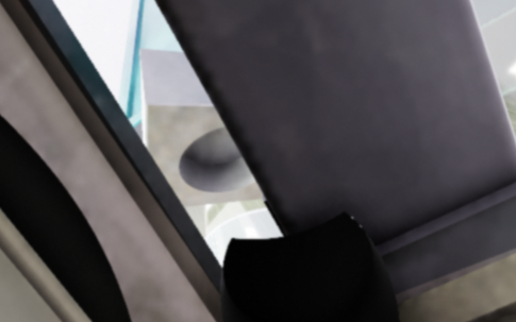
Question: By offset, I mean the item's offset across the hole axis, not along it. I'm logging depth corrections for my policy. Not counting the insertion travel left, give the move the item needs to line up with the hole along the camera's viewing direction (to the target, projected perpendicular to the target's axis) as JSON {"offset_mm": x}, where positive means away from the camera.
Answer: {"offset_mm": -9}
